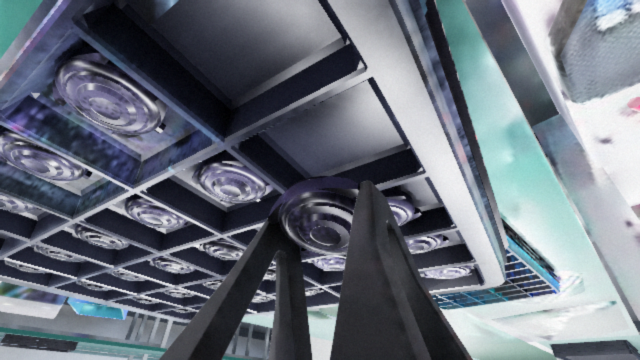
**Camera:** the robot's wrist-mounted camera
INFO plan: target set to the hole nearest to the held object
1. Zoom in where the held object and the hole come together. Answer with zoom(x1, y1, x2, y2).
zoom(110, 0, 450, 340)
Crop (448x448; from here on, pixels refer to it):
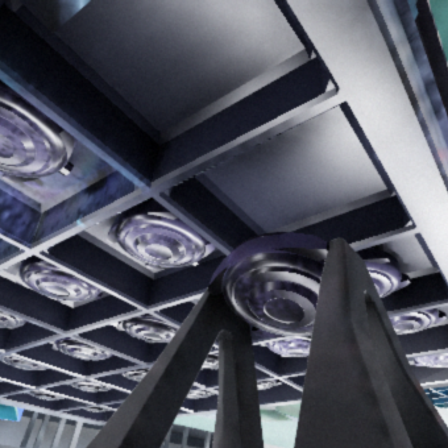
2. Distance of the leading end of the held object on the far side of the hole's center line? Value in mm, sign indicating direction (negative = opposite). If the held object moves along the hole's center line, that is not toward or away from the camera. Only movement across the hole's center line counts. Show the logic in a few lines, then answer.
Leading end at x=289, y=277, hole at x=291, y=211
Gap along the axis ≈ 26.1 mm
Pushed straight in, it lands at x=291, y=211
Its miss has a component of 0.5 px away from the camera
Scale that way ≈ 1.87 px/mm
Offset = 0.5 / 1.87 = 0.3 mm
Answer: 0.3
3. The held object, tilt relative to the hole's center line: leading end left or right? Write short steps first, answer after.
Leading end at x=289, y=277
10 mm back along its center line: x=285, y=303
If it were straight, that would be at x=289, y=306
The difference has a component of 4.0 px left
At about 3.45 px/mm, that's 4.0 / 3.45 = 1.2 mm
Its tail end leans asin(1.2 / 10) = 7° that way, so its leading end points right
Answer: Right
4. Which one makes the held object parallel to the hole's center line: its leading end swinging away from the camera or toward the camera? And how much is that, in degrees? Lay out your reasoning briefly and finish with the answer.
Leading end at x=289, y=277
10 mm back along its center line: x=285, y=303
If it were straight, that would be at x=289, y=306
The difference has a component of 2.7 px toward the camera
At about 1.56 px/mm, that's 2.7 / 1.56 = 1.7 mm
Its tail end leans asin(1.7 / 10) = 10° that way, so its leading end points away from the camera
Answer: 10° toward
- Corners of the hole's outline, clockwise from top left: x=158, y=194, x=345, y=101, x=416, y=227, x=260, y=275
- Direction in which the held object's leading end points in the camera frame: [0.16, -0.68, 0.72]
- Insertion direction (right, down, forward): [0.04, -0.80, 0.59]
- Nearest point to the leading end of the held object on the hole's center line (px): x=290, y=276
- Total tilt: 12°
